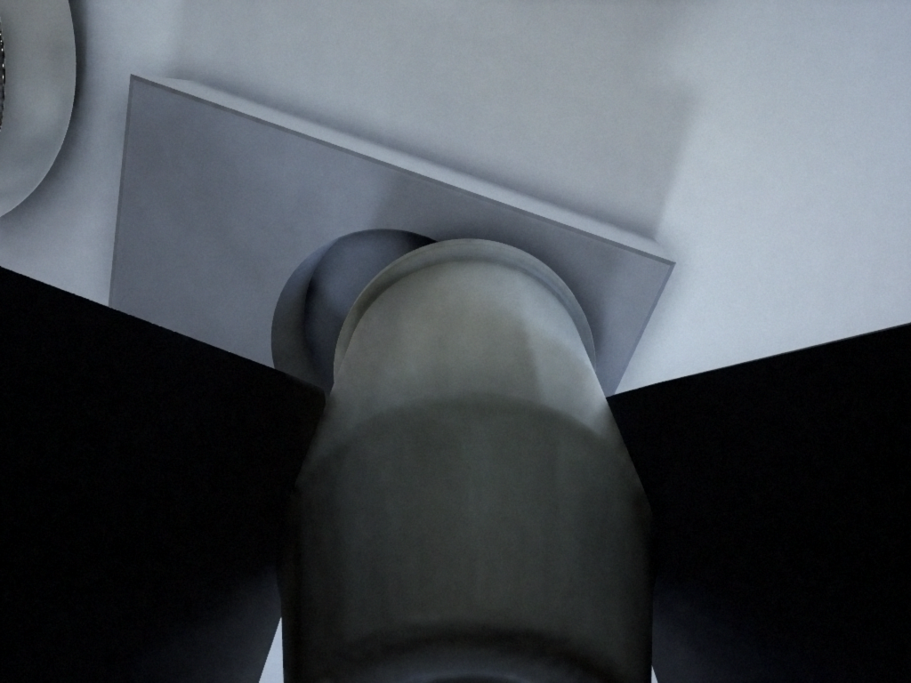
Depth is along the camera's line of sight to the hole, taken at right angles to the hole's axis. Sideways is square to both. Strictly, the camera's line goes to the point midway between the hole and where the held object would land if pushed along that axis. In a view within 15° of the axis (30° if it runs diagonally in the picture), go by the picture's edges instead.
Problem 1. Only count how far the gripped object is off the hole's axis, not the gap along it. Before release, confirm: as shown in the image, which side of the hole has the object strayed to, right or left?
Right

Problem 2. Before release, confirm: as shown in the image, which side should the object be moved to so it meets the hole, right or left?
Left

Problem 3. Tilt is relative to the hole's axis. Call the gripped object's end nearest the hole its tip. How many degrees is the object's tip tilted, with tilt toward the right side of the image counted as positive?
-8°

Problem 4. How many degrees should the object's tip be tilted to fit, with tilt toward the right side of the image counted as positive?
8°

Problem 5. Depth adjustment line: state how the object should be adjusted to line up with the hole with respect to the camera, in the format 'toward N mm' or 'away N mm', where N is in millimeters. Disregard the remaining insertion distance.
away 7.1 mm

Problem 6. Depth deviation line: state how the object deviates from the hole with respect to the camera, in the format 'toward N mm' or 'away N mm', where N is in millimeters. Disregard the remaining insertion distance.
toward 7.1 mm

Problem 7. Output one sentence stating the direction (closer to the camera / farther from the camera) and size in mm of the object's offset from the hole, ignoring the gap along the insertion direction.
The object is 7.1 mm closer to the camera.
